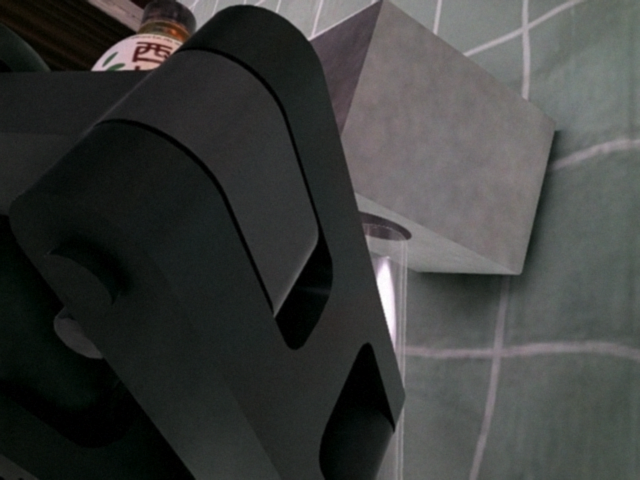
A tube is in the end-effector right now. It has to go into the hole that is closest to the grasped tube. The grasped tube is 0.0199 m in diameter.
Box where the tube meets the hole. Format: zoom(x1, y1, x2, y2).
zoom(280, 130, 460, 310)
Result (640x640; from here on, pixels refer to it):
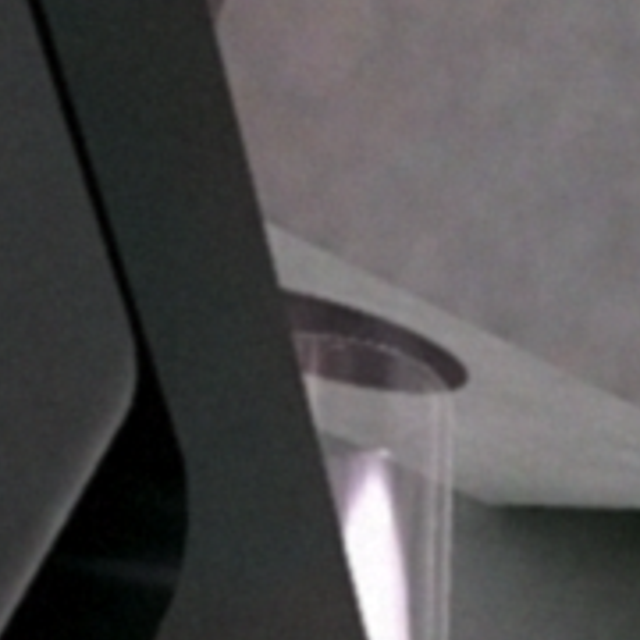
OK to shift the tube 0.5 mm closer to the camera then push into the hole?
Not yet. Tilt the tube's tail end 12 degrees left and 12 degrees farther from the camera, pivoting on its leading end. Then make that move, and push it straight in.
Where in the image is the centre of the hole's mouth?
[317, 339]
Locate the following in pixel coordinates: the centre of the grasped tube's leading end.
[303, 396]
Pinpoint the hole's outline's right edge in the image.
[467, 382]
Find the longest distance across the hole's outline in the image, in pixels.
310 px
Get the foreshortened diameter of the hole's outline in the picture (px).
77 px
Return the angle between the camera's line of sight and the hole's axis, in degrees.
76 degrees
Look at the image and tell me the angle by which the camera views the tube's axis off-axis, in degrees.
66 degrees
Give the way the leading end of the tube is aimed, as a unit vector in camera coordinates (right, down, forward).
[0.08, -0.91, 0.41]
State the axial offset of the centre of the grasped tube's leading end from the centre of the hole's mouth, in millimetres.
3.9 mm
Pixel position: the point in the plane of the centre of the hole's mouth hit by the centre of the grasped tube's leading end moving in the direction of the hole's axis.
[318, 341]
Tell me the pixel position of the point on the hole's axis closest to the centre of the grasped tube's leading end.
[301, 393]
